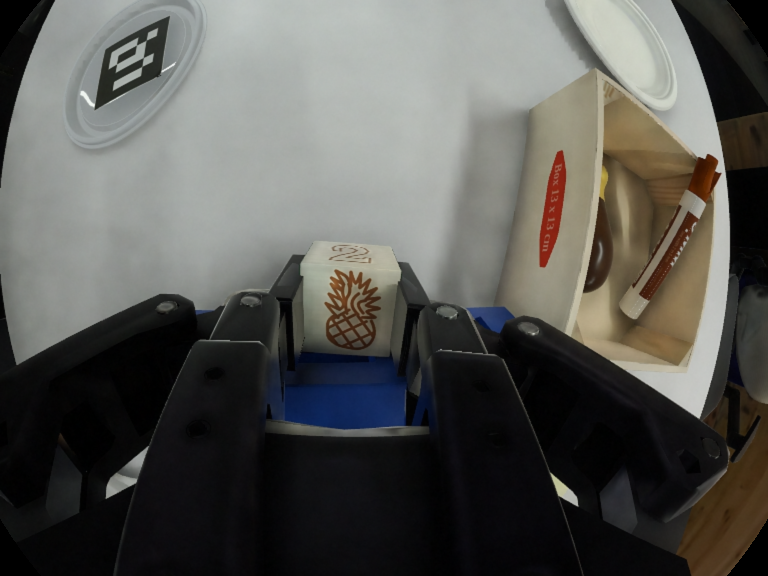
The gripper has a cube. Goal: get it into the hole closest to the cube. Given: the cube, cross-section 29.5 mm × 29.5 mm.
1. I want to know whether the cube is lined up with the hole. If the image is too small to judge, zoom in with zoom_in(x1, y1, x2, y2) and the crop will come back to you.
zoom_in(200, 200, 440, 440)
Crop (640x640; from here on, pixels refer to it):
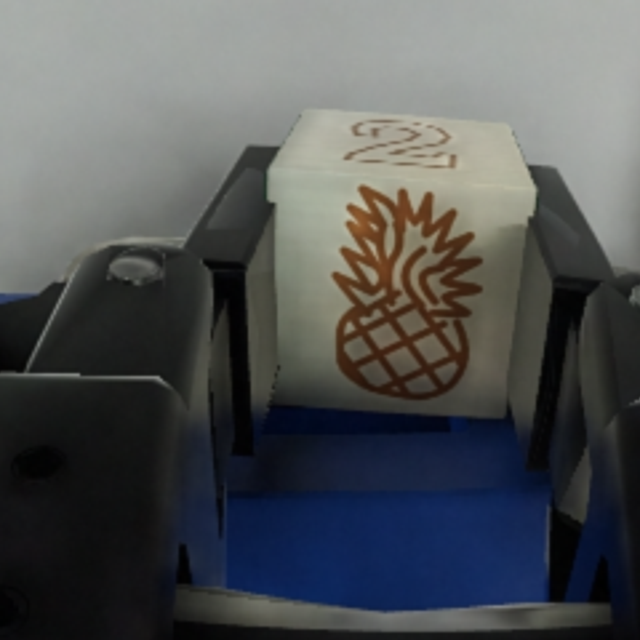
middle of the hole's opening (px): (346, 366)
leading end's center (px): (390, 353)
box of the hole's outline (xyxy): [219, 311, 469, 434]
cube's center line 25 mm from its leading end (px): (402, 177)
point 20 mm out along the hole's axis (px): (341, 230)
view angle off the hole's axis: 58°
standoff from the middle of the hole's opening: 0.0017 m
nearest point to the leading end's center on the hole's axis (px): (346, 356)
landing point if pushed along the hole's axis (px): (390, 364)
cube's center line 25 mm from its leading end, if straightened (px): (388, 178)
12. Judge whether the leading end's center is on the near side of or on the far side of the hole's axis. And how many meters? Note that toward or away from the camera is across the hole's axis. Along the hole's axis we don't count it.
far side, 0.0004 m
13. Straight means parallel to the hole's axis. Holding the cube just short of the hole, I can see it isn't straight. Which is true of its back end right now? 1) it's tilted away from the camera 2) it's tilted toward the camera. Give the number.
1
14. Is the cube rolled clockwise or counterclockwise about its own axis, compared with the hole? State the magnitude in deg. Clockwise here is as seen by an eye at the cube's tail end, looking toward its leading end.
clockwise, 3°
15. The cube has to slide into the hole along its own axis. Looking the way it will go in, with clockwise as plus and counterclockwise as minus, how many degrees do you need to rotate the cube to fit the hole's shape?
-3°
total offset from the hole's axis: 0.0059 m
